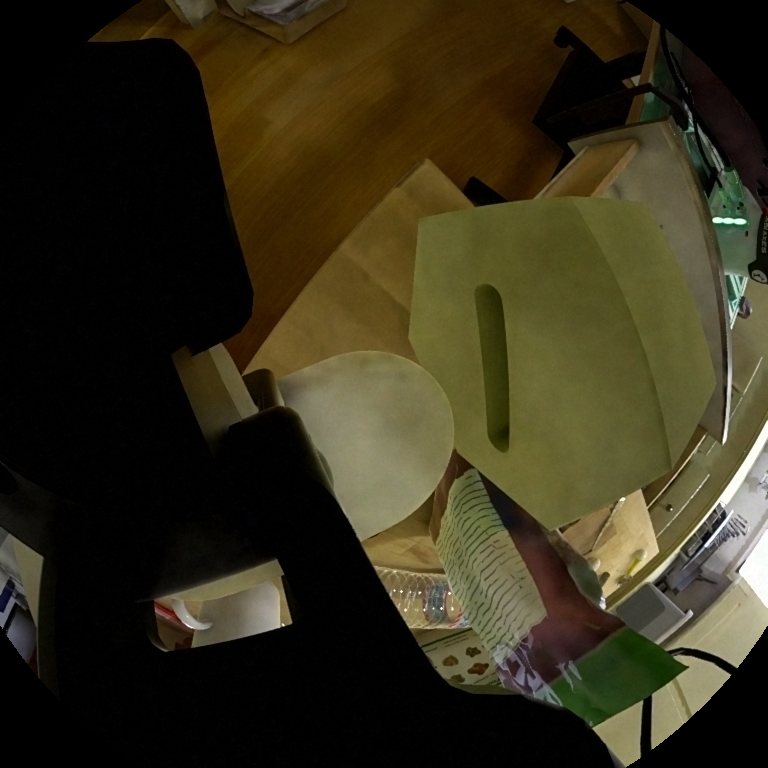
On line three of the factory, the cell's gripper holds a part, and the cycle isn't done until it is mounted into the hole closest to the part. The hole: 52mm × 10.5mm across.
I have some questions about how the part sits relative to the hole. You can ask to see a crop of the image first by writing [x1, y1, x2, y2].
[240, 210, 600, 570]
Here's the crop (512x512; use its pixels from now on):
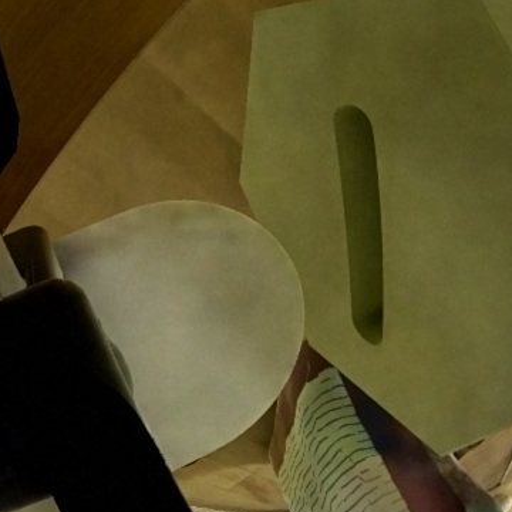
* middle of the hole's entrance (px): [363, 239]
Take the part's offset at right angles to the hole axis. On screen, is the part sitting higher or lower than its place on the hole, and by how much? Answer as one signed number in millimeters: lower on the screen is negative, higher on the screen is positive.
-2.5 mm
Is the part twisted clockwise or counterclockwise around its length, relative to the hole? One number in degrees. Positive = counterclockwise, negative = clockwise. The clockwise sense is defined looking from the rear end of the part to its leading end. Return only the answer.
4
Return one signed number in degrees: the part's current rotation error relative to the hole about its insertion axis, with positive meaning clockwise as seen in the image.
-4
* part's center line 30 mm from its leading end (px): [151, 361]
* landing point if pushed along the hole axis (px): [357, 257]
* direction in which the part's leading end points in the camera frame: [0.88, -0.39, 0.29]
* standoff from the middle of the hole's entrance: 14.9 mm
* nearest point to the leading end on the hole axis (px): [301, 270]
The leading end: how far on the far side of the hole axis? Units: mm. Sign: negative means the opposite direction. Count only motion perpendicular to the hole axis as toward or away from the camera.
4.8
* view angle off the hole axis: 55°
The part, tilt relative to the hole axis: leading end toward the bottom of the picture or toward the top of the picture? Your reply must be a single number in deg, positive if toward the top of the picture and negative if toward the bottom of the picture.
1
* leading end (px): [297, 287]
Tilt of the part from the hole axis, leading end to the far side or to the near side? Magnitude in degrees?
far side, 1°
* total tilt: 1°
